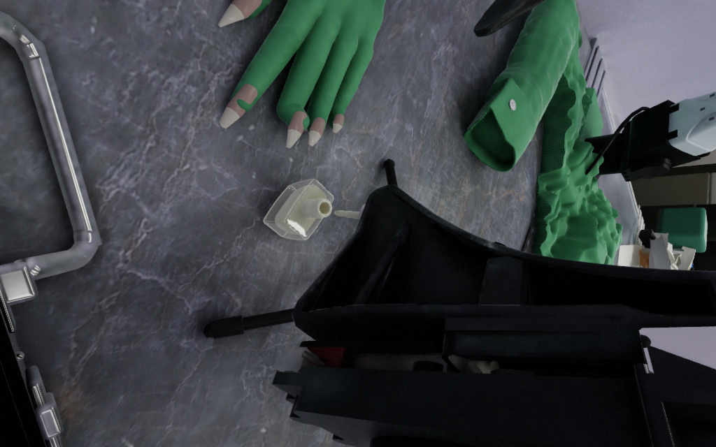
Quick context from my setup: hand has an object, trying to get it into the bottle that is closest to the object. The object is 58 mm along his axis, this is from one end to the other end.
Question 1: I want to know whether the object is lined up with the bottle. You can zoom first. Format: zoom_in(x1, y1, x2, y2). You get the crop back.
zoom_in(290, 150, 390, 250)
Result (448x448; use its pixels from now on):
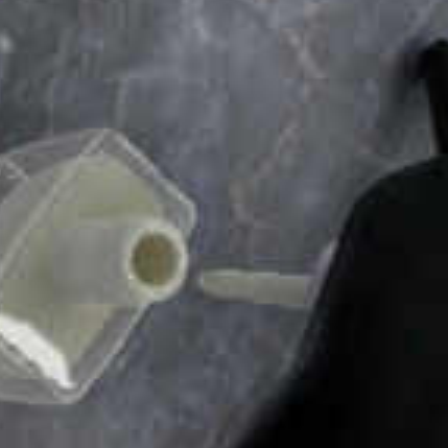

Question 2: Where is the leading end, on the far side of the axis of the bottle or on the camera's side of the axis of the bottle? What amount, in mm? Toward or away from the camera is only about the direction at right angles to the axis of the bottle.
far side, 2.1 mm

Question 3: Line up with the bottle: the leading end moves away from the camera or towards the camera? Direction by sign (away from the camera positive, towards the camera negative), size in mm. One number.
-2.1

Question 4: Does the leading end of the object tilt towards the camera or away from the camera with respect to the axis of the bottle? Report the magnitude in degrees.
0 deg

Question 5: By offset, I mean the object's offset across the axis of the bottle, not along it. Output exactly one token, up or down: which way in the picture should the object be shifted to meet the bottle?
up

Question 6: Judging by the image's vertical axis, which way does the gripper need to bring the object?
Up

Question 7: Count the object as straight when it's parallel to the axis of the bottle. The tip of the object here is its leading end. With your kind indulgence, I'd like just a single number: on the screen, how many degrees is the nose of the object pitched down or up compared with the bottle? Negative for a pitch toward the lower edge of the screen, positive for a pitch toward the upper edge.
+6°

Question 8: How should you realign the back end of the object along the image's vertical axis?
Tilt it up
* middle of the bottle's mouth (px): (155, 259)
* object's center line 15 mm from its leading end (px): (285, 290)
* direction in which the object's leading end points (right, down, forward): [-0.67, -0.10, 0.73]
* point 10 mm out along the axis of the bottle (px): (203, 256)
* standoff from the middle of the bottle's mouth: 7.4 mm
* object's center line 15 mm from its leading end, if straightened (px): (284, 276)
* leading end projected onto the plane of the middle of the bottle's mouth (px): (169, 282)
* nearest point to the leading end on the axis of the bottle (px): (190, 256)
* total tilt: 6 deg
